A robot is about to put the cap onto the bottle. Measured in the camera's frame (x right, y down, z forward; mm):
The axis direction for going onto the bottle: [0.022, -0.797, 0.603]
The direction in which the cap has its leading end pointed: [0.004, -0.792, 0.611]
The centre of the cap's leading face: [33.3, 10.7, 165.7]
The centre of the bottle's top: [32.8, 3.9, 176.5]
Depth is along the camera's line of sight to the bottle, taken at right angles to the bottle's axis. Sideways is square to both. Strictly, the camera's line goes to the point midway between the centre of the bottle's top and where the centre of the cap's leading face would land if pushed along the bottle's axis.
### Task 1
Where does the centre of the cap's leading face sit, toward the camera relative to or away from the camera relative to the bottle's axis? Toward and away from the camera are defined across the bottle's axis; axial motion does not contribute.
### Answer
toward
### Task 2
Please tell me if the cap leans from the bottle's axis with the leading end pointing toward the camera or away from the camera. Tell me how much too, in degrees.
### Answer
0°
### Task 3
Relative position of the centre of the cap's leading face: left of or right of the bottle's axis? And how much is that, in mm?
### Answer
right, 1.7 mm
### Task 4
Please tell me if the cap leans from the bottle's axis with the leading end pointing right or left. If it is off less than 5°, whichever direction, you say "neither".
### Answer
neither
